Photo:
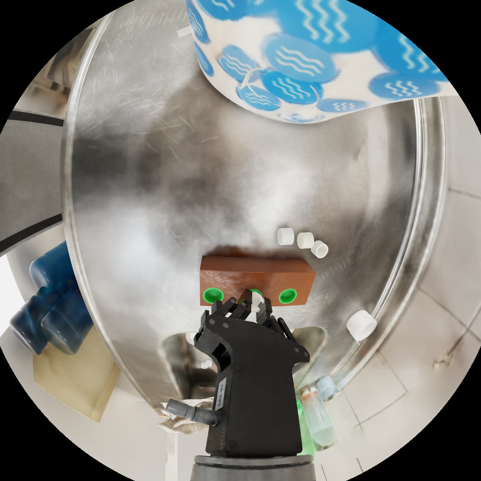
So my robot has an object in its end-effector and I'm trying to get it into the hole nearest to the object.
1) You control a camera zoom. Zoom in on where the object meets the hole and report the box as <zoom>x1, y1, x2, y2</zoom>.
<zoom>220, 250, 320, 350</zoom>
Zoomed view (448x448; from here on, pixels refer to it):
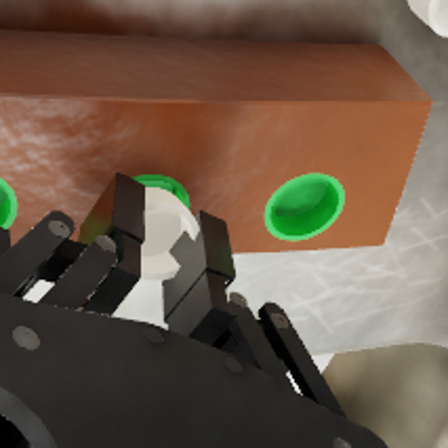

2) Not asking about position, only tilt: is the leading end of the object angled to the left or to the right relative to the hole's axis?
left

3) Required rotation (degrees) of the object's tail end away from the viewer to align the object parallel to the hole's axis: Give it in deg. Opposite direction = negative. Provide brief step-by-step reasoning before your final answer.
Leading end at (147, 223)
10 mm back along its center line: (155, 236)
If it were straight, that would be at (154, 251)
The difference has a component of 11.6 px toward the viewer
At about 3.22 px/mm, that's 11.6 / 3.22 = 3.6 mm
Its tail end leans asin(3.6 / 10) = 21° that way, so its leading end points away from the viewer
Answer: 21

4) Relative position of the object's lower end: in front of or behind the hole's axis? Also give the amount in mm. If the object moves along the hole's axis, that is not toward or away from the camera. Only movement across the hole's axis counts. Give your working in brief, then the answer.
Leading end at (147, 223), hole at (145, 210)
Gap along the axis ≈ 8.8 mm
Pushed straight in, it lands at (141, 201)
Its miss has a component of 10.0 px toward the viewer
Scale that way ≈ 3.09 px/mm
Offset = 10.0 / 3.09 = 3.2 mm
Answer: 3.2 mm in front

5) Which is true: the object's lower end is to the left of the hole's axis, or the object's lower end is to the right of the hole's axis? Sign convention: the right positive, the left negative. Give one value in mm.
-0.3
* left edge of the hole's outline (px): (107, 220)
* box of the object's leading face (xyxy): [108, 186, 185, 260]
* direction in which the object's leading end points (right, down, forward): [-0.12, 0.03, 0.99]
